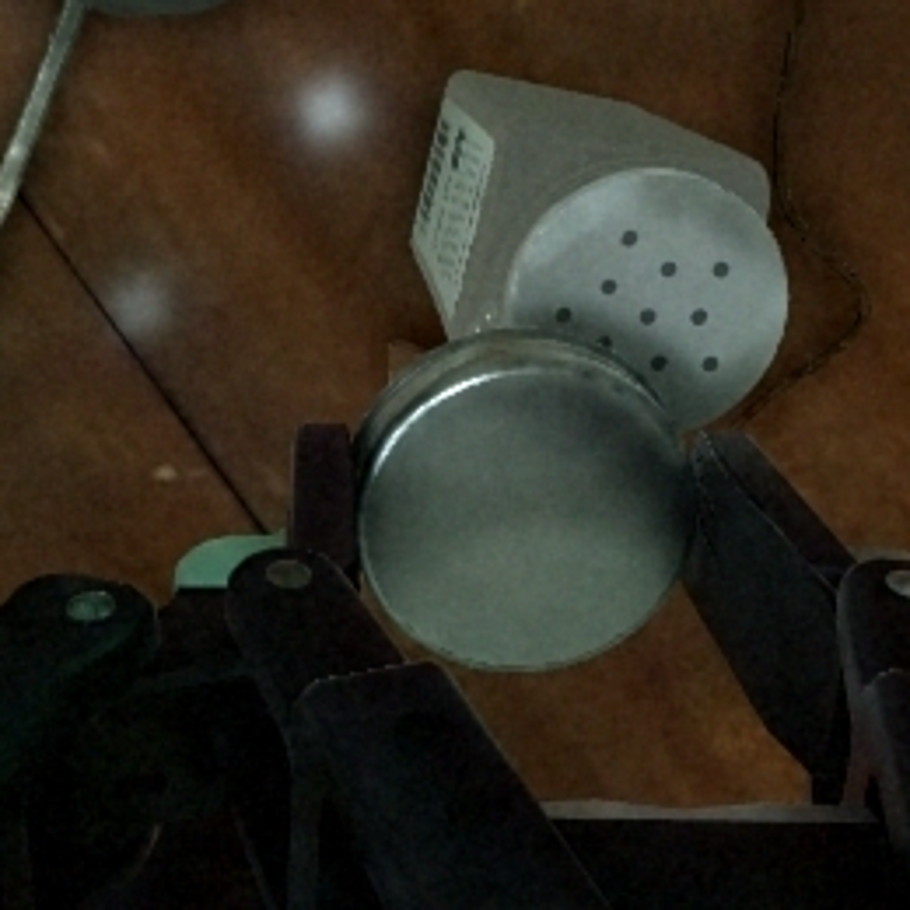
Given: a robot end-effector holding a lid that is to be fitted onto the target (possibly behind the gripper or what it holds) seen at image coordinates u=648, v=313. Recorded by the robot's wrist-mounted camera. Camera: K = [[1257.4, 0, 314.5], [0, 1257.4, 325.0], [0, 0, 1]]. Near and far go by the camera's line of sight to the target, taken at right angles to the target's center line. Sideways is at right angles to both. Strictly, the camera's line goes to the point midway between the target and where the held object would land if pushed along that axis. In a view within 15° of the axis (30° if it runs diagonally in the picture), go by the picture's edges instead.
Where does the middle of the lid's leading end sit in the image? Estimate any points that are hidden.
(512, 486)

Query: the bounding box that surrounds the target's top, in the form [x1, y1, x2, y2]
[509, 173, 787, 443]

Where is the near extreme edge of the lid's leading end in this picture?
(426, 350)

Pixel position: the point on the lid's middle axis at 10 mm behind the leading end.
(525, 520)

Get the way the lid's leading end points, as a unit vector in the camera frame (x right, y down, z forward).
[-0.01, -0.31, 0.95]

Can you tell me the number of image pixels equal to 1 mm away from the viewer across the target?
6.8

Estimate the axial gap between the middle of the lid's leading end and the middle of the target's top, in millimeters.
14.6

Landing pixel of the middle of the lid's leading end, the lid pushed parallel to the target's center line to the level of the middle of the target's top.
(497, 444)

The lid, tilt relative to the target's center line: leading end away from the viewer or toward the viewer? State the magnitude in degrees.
1.1 degrees toward

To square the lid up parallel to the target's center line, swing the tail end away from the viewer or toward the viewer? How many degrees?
1.1 degrees toward

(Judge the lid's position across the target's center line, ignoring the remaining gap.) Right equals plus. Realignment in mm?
27.5 mm

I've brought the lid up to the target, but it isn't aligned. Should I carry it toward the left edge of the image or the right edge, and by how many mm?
The right edge, 27.5 mm

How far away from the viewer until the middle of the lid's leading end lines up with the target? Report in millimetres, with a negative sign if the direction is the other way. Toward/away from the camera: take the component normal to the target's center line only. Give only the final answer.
-5.7

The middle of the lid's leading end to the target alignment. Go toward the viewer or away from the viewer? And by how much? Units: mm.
5.7 mm toward
